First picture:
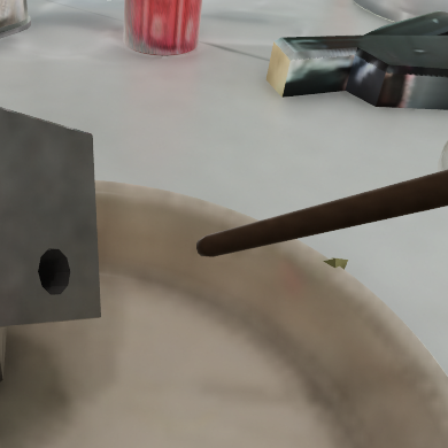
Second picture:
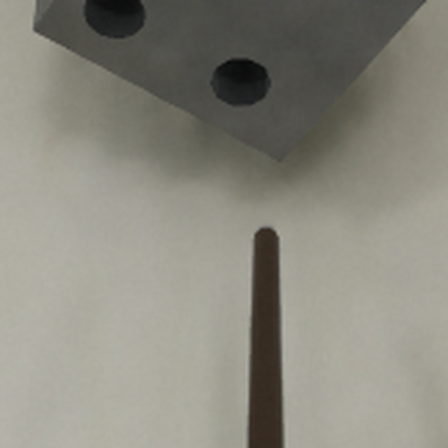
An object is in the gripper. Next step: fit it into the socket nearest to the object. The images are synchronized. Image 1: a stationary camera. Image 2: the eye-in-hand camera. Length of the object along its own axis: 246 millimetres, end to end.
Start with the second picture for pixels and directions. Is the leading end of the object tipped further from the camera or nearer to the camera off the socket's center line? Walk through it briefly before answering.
If it were straight, the object would be seen about 45° from end-on
It's seen about 37° from end-on
Its rear end leans 45 - 37 = 8° nearer to the camera, so its leading end points further from the camera
Final answer: further
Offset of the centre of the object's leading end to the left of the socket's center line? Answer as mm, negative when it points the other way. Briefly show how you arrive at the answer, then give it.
Leading end at (266,232), socket at (240,82)
Gap along the axis ≈ 32.5 mm
Pushed straight in, it lands at (269,85)
Its miss has a component of 29.1 px to the right
Scale that way ≈ 6.26 px/mm
Offset = 29.1 / 6.26 = 4.6 mm
Final answer: -4.6
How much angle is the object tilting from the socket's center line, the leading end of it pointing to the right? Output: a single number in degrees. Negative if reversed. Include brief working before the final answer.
Leading end at (266,232)
30 mm back along its center line: (265,364)
If it were straight, that would be at (262,383)
The difference has a component of 2.5 px to the right
At about 7.0 px/mm, that's 2.5 / 7.0 = 0.4 mm
Its rear end leans asin(0.4 / 30) = 1° that way, so its leading end points to the left
Final answer: -1
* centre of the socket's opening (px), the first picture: (54,271)
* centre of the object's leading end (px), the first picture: (201,248)
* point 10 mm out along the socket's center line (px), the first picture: (92,268)
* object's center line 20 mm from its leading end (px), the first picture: (301,223)
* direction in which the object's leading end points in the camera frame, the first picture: [-0.78, 0.20, 0.59]
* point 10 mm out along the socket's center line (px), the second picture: (239,126)
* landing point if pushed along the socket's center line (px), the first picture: (67,261)
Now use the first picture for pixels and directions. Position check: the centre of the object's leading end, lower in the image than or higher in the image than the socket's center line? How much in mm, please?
1.9 mm higher
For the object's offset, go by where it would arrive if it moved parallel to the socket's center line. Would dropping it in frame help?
Yes
